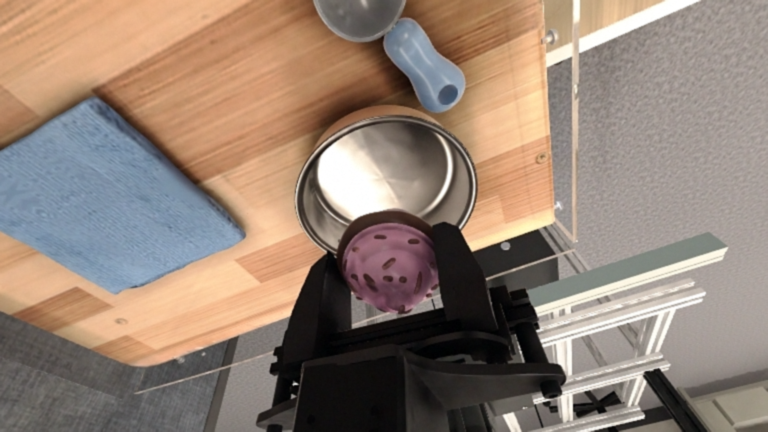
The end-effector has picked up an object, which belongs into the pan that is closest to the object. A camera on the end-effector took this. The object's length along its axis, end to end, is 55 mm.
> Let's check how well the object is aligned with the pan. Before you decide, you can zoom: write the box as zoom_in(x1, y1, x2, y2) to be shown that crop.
zoom_in(280, 110, 590, 420)
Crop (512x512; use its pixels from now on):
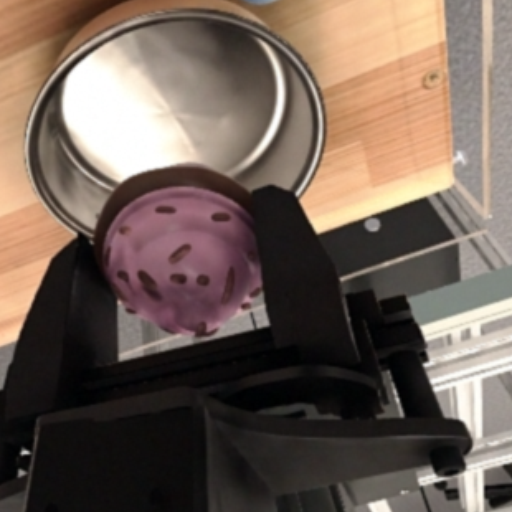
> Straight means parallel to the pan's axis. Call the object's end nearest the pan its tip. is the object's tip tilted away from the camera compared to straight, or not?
yes
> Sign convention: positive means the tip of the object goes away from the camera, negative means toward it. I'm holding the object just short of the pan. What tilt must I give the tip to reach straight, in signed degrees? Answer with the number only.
-15
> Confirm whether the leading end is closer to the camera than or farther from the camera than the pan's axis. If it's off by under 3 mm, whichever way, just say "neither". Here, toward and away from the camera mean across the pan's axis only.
Farther
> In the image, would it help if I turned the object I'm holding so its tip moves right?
No
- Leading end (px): [189, 202]
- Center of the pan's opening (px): [181, 155]
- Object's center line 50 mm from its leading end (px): [178, 305]
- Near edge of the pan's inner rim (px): [155, 24]
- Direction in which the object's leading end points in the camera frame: [0.09, -0.45, 0.89]
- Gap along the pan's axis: 10.0 mm
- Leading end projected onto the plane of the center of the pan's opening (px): [185, 182]
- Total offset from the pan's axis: 11.8 mm
